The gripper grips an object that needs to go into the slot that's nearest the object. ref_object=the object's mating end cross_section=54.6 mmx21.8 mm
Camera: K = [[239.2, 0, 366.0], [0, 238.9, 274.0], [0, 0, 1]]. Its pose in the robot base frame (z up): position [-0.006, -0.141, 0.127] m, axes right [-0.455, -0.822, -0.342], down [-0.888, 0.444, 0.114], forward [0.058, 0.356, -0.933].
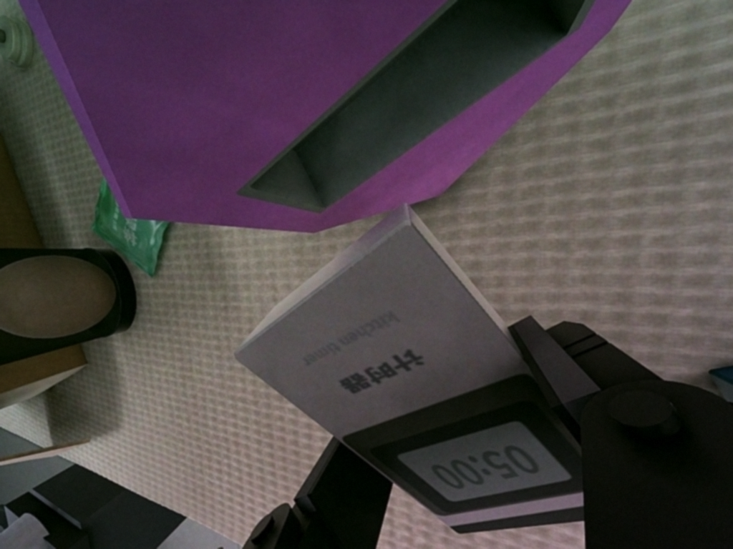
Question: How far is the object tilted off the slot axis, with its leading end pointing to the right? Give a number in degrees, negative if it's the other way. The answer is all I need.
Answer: -12

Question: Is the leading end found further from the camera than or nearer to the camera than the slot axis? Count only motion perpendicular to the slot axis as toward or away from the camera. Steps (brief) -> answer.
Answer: Leading end at (318, 277), slot at (412, 108)
Gap along the axis ≈ 16.7 mm
Pushed straight in, it lands at (288, 219)
Its miss has a component of 33.7 px further from the camera
Scale that way ≈ 2.24 px/mm
Offset = 33.7 / 2.24 = 15.0 mm
Answer: Further

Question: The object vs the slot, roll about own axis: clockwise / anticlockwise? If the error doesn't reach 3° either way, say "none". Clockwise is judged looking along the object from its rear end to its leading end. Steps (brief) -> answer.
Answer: Across its leading end, its midline runs from (254, 328) to (406, 207)
Matched to the slot, that would run from (255, 327) to (406, 208)
So it's rolled about 1° clockwise
Answer: none

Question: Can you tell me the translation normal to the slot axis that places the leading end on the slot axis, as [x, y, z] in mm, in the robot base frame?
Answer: [0.0, -36.2, 5.6]

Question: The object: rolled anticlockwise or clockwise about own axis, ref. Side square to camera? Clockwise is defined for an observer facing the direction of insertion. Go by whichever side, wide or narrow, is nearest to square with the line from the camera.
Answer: Anticlockwise

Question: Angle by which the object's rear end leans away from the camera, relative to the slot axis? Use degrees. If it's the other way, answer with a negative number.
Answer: 19

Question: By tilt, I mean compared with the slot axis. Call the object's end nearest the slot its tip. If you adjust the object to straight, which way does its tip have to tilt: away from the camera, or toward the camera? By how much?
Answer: Away from the camera, 19 degrees

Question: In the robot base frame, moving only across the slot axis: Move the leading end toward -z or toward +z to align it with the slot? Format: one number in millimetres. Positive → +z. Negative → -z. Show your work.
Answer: Move to the right ≈ 33.4 mm, along [0.00, -0.96, -0.27]
Move further from the camera ≈ -15.0 mm, along [0.00, 0.27, -0.96]
z: 33.4 × -0.27 + -15.0 × -0.96 = 5.4 mm
Answer: 5.4

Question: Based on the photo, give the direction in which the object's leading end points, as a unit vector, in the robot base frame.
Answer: [0.92, 0.12, 0.36]
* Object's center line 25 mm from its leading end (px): (381, 343)
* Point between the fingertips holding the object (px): (447, 398)
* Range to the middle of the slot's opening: 5.2 cm
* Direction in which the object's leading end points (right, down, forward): [-0.64, -0.73, -0.24]
